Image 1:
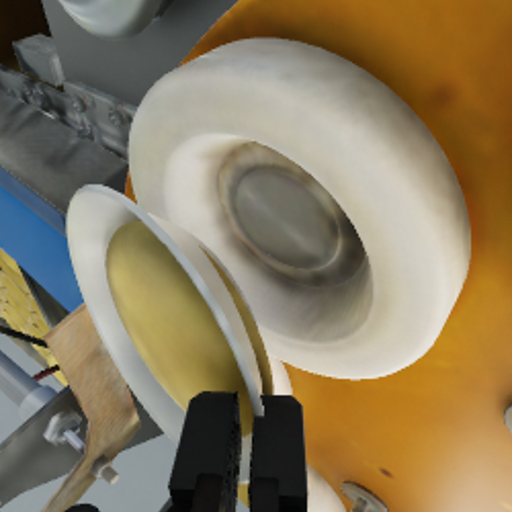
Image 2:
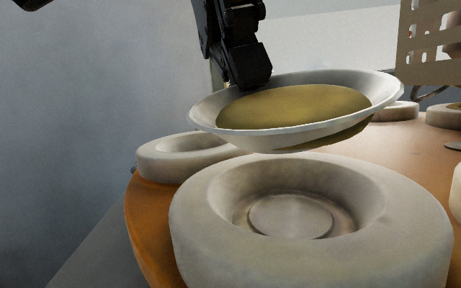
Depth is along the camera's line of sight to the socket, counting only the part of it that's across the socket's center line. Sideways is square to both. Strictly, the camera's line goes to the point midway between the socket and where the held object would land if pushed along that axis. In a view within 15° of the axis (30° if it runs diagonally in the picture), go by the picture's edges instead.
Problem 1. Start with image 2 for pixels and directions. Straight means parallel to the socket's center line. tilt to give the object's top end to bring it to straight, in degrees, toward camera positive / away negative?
-11.1°
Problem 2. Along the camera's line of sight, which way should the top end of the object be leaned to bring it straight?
Away from the camera
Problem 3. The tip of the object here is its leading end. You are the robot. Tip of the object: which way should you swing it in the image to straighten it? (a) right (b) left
b
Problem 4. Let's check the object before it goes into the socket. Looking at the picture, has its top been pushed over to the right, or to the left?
Left
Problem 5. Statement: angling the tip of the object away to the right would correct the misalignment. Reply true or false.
false
